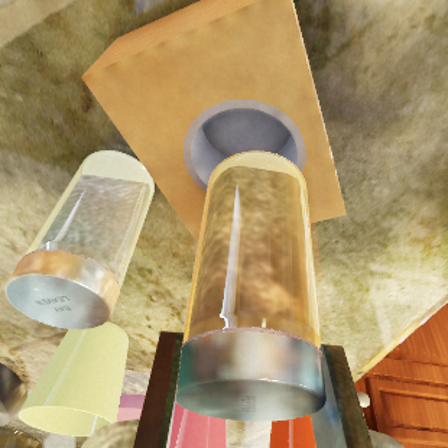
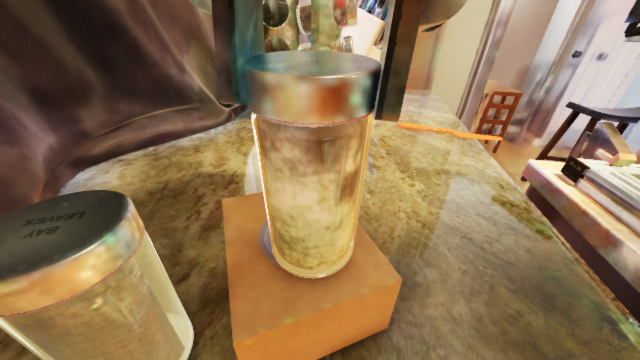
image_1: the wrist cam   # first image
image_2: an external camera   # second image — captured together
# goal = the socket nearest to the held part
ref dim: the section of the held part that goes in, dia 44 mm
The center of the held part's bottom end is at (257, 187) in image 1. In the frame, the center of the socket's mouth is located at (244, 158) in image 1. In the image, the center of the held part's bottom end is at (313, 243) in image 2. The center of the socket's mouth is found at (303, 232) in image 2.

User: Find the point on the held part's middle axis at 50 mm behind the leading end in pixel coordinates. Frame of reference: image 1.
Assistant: (253, 281)
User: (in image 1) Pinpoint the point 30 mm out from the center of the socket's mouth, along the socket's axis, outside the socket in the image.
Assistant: (240, 203)
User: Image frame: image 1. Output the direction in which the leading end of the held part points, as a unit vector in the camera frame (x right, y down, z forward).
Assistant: [0.03, -0.77, 0.64]
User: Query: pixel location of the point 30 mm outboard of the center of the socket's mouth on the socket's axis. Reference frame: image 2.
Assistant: (302, 191)
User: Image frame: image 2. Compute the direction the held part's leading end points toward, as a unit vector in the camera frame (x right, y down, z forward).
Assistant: [-0.02, 0.81, 0.59]
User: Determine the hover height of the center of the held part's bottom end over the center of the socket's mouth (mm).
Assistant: 4 mm
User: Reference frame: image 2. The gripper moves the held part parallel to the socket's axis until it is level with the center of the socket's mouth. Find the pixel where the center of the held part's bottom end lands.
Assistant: (312, 248)
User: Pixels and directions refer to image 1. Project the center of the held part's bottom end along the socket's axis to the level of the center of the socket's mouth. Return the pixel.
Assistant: (257, 182)
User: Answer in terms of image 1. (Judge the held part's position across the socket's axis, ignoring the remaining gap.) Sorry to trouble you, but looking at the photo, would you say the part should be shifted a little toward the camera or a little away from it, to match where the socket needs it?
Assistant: toward
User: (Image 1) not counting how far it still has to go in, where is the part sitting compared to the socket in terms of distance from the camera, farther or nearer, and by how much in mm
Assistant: farther, 12 mm
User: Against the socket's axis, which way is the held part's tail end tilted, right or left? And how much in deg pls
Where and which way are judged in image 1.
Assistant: left, 0.1 deg
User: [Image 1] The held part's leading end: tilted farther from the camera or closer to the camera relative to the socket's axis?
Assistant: closer
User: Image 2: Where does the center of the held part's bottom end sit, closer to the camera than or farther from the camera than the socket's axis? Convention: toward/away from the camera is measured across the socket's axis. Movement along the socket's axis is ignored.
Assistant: closer
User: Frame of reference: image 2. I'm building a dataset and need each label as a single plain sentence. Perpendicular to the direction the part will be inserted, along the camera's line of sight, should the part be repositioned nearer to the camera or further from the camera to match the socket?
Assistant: It should be repositioned further from the camera.
